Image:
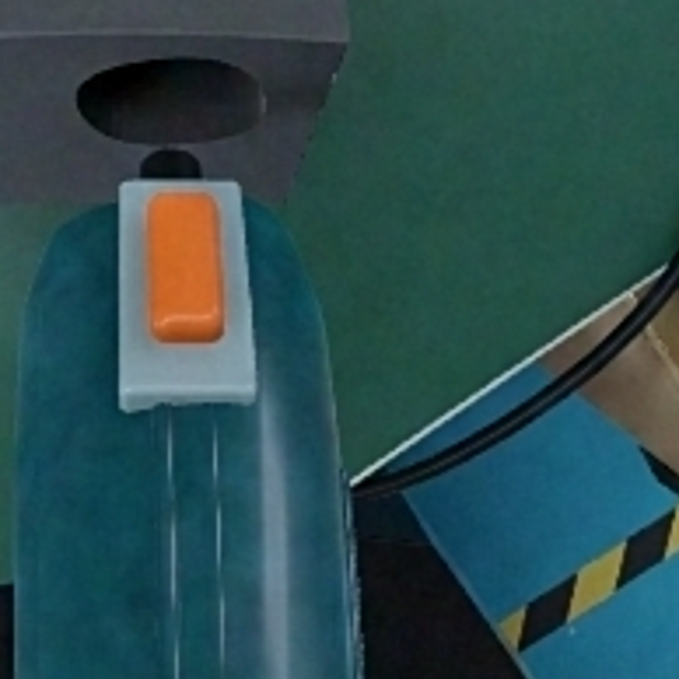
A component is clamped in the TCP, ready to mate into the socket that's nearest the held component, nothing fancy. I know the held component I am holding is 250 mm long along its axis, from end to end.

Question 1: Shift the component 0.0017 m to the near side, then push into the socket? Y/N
No. Swing the component's tail end 20° to the far side, pivoting on its leading end. Then make that move, and push it straight in.
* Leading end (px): (170,168)
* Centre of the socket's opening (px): (171,104)
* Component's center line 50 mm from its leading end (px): (180,456)
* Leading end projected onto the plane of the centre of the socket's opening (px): (169,110)
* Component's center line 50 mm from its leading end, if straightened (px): (174,500)
